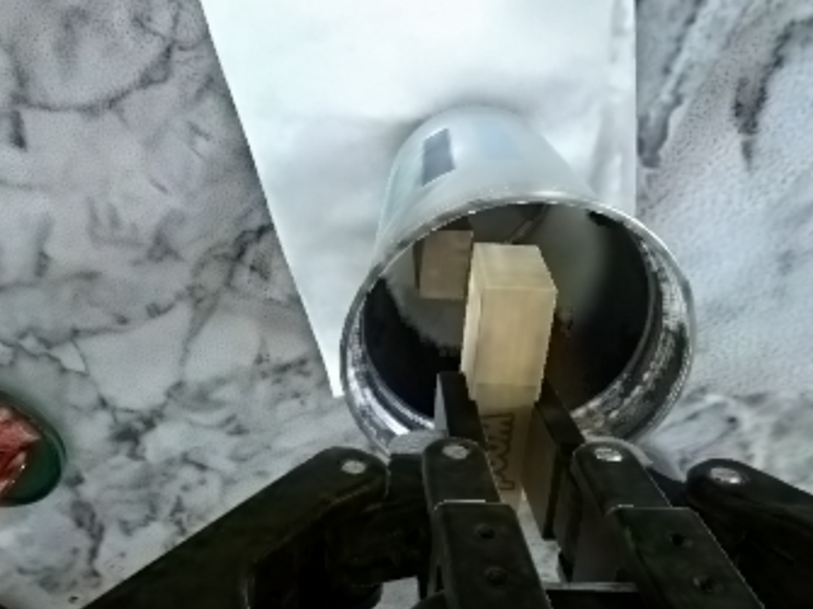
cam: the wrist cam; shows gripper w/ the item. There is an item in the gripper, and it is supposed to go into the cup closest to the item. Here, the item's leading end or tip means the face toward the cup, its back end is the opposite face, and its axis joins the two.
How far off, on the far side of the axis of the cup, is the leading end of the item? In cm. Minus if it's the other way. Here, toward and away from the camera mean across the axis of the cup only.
-0.54

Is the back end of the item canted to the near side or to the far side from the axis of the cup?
Near side

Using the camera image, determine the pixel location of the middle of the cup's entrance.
(515, 365)

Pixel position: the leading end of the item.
(487, 381)

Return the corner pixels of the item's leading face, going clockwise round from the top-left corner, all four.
(473, 241), (538, 245), (499, 496), (446, 493)

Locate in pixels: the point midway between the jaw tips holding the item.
(488, 411)

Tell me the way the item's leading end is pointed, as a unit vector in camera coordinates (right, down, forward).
[0.04, -0.47, 0.88]

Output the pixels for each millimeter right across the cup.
3.8

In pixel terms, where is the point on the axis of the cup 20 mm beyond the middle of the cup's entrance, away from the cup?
(527, 415)

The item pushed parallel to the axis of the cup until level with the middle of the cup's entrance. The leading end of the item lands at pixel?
(483, 355)
